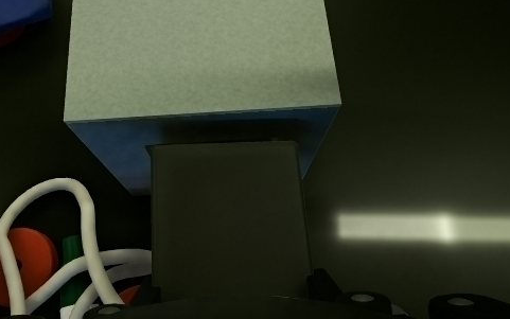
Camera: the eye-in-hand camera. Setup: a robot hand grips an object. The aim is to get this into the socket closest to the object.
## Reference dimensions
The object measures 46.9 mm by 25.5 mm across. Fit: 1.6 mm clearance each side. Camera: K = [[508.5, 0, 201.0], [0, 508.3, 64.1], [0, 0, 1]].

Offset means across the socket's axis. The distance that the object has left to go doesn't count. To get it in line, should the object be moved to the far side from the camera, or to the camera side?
To the far side from the camera, 28 mm.
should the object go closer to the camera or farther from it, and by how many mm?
farther from the camera, 28 mm
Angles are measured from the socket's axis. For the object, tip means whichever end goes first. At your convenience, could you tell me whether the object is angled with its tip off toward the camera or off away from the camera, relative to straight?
Toward
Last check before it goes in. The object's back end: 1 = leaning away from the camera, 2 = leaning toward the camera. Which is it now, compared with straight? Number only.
1
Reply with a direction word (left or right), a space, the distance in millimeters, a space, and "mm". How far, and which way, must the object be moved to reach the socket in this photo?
left 3 mm
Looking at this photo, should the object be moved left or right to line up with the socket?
It should be moved left.
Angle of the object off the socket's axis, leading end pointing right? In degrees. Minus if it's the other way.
0
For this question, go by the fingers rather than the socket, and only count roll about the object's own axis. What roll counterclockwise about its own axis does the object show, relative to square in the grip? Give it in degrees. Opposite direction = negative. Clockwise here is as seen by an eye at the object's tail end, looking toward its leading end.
-7
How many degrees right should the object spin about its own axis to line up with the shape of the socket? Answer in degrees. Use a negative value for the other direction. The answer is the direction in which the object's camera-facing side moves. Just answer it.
-7
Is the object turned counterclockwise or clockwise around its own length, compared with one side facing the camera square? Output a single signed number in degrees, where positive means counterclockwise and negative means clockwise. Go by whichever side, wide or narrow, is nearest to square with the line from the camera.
-6
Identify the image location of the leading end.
(221, 151)
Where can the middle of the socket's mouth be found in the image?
(212, 151)
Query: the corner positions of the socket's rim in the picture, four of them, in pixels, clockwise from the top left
(143, 145), (279, 137), (273, 157), (154, 164)
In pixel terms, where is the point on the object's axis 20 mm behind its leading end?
(225, 212)
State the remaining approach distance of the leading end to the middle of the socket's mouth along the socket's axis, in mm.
8 mm
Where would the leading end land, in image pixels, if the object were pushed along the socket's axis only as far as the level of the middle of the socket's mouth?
(219, 129)
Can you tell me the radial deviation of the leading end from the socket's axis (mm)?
28 mm
